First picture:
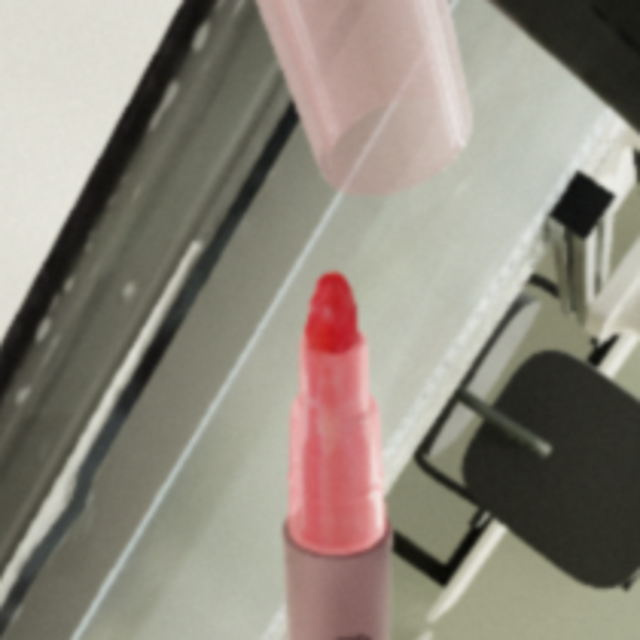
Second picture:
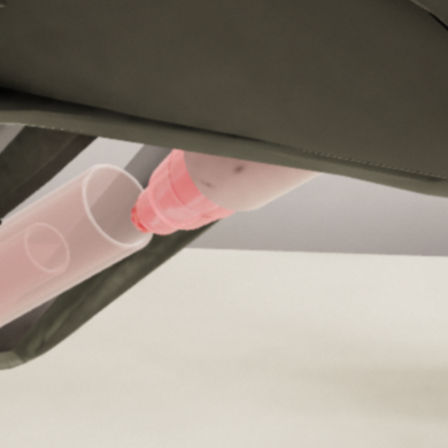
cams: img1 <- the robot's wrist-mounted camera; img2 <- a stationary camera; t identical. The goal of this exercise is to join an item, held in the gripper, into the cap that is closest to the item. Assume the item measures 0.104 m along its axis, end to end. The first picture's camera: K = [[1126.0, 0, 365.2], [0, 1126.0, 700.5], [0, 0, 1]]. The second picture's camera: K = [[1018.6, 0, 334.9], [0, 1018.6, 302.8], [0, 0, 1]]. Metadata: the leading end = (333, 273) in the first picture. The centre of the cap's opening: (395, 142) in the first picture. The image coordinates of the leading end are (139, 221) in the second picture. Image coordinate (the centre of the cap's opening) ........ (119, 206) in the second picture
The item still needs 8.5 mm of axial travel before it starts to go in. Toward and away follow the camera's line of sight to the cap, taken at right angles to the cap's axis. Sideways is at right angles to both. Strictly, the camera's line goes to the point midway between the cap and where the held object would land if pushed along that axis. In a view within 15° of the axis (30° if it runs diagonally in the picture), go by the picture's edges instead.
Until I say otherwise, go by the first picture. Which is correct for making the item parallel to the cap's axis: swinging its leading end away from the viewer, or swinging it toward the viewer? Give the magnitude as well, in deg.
Toward, 14°
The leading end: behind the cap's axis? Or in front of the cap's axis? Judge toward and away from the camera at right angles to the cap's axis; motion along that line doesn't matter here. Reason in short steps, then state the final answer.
The first picture: leading end at (333, 273), cap at (395, 142)
The second picture: leading end at (139, 221), cap at (119, 206)
Let g be the gap along the axis, d the offset away from the first picture's camera, and s the offset to the right in the first picture
s ≈ -8.2 mm
In the first picture it looks 7.9 mm out along the axis: 0.84 g - 0.54 d - 0.03 s = 7.9
In the second picture it looks 2.8 mm across the axis (down is positive): 0.89 d - 0.45 s = 2.8
Solving: g = 8.5 mm, d = -1.0 mm
Answer: In front
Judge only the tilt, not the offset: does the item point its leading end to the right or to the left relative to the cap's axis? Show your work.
Leading end at (333, 273)
30 mm back along its center line: (338, 557)
If it were straight, that would be at (418, 493)
The difference has a component of 91.4 px to the left
At about 9.4 px/mm, that's 91.4 / 9.4 = 9.7 mm
Its tail end leans asin(9.7 / 30) = 19° that way, so its leading end points to the right
Answer: Right
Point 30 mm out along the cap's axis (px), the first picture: (471, 406)
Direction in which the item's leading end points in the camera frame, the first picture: [0.00, -0.73, -0.69]
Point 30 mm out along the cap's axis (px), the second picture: (284, 110)
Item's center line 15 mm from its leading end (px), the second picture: (187, 187)
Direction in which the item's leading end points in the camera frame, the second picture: [-0.52, 0.19, 0.84]
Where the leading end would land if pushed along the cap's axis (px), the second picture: (96, 245)
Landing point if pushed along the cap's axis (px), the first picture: (301, 188)
